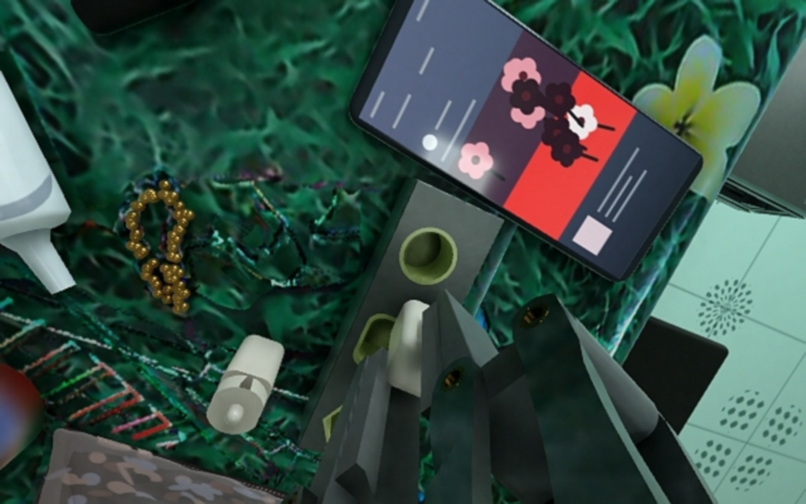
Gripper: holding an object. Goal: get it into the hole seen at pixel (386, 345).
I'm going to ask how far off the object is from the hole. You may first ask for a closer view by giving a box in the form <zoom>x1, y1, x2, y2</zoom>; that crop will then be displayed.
<zoom>310, 220, 520, 430</zoom>
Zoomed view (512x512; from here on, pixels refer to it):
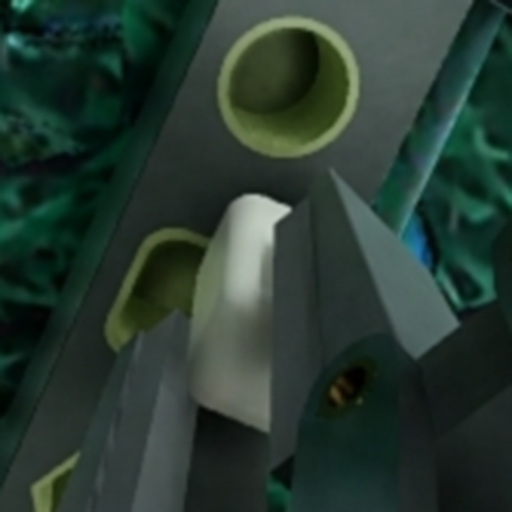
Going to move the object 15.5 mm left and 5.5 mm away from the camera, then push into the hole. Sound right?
Not yet. Swing the object's rear end 9° right, pivoting on its leading end. Then make that move, and push it straight in.
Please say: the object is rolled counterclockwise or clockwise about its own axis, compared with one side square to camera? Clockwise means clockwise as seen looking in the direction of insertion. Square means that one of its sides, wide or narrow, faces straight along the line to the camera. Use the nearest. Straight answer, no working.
clockwise
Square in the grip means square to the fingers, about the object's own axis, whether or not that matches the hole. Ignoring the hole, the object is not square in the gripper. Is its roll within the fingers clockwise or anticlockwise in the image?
Anticlockwise
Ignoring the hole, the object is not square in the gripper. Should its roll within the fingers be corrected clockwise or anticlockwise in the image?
Clockwise
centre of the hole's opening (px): [187, 305]
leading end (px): [264, 260]
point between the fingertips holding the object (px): [271, 318]
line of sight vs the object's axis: 26°
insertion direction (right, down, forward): [-0.14, -0.23, 0.96]
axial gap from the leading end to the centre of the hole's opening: 3.3 mm
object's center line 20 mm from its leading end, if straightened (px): [288, 316]
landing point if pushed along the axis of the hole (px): [261, 252]
